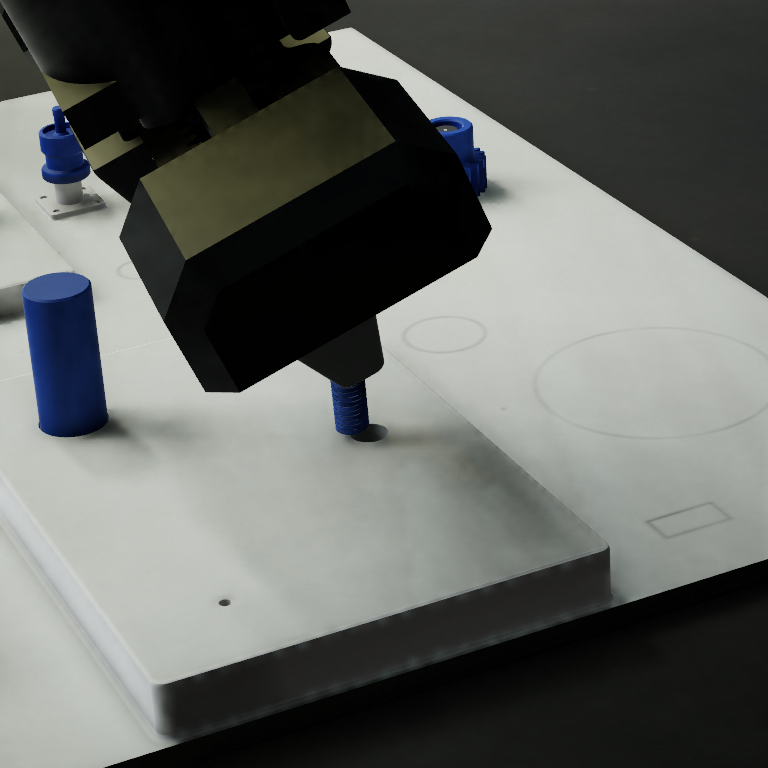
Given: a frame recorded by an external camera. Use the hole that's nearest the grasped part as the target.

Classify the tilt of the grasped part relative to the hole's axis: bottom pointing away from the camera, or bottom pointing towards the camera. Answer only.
away
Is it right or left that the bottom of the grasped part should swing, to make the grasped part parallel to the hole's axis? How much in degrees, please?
left, 1 deg
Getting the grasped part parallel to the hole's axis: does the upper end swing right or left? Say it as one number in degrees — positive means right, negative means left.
1
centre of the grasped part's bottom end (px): x=352, y=425
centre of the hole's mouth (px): x=369, y=432
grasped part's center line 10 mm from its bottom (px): x=348, y=390
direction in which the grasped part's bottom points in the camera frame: [0.08, 0.83, 0.55]
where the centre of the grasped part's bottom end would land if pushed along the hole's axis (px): x=353, y=433
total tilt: 6 deg
